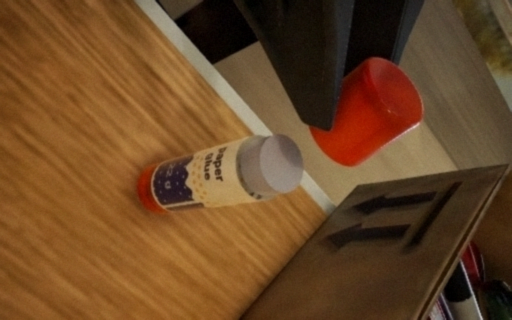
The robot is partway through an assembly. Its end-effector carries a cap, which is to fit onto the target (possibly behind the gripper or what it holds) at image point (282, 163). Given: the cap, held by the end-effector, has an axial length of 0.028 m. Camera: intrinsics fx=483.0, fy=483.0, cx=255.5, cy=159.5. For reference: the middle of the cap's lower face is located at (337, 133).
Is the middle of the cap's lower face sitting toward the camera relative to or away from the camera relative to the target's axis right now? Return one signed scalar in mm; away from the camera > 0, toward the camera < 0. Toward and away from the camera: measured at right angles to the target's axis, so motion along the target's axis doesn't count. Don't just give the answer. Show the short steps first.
Leading end at (337, 133), target at (282, 163)
Gap along the axis ≈ 18.7 mm
Pushed straight on, it lands at (299, 143)
Its miss has a component of 21.2 px away from the camera
Scale that way ≈ 1.88 px/mm
Offset = 21.2 / 1.88 = 11.3 mm
Answer: 11.3

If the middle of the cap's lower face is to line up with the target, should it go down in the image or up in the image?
Down

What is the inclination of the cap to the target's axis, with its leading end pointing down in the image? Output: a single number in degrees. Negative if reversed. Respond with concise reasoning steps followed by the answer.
Leading end at (337, 133)
20 mm back along its center line: (378, 102)
If it were straight, that would be at (384, 121)
The difference has a component of 20.5 px up in the image
At about 3.1 px/mm, that's 20.5 / 3.1 = 6.6 mm
Its back end leans asin(6.6 / 20) = 19° that way, so its leading end points down in the image
Answer: 19

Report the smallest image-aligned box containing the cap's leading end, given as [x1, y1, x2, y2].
[307, 101, 365, 167]

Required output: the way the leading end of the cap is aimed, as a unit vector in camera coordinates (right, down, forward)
[-0.55, 0.47, 0.69]

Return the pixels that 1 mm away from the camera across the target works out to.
2.0

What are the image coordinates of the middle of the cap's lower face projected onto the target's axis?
(320, 155)
